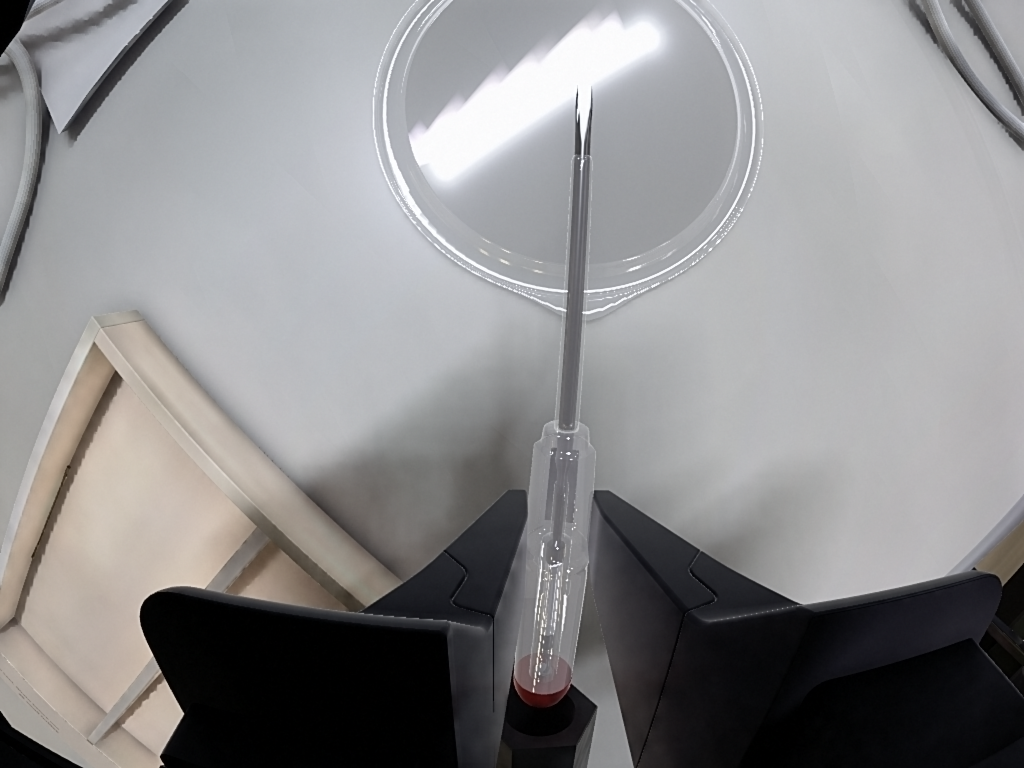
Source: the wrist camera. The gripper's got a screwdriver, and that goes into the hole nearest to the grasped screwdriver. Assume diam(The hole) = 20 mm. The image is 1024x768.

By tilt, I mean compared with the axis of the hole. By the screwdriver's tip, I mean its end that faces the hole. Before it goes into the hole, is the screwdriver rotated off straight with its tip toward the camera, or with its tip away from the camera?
It's rotated with its tip away from the camera.
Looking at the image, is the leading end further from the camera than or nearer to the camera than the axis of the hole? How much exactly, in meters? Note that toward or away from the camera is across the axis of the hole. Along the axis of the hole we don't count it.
0.0005 m further
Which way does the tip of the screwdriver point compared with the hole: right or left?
Left
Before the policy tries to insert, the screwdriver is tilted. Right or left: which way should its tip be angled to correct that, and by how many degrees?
Right, 2 degrees
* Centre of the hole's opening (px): (539, 709)
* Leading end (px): (540, 692)
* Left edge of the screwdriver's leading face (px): (517, 690)
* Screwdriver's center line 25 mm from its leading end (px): (547, 629)
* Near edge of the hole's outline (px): (537, 736)
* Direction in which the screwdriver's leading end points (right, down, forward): [-0.03, 0.95, 0.30]
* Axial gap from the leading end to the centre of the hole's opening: 0.0069 m
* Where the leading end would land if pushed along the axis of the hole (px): (539, 708)
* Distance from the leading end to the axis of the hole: 0.0005 m
